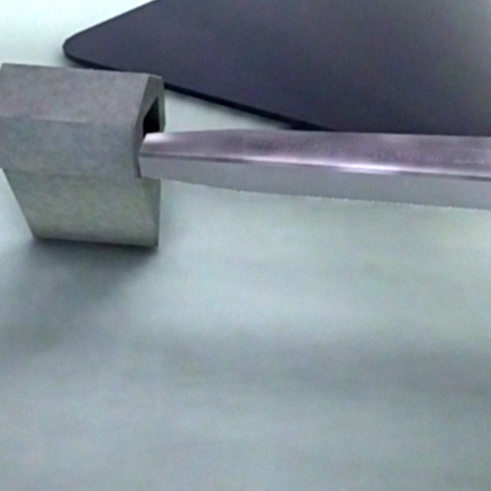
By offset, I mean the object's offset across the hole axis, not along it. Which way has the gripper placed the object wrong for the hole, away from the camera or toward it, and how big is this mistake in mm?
Toward the camera, 6.2 mm.
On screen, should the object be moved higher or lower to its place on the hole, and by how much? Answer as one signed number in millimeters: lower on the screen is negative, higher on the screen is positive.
+4.9 mm
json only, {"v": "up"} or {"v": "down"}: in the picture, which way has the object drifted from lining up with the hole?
{"v": "down"}
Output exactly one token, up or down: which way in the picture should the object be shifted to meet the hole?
up
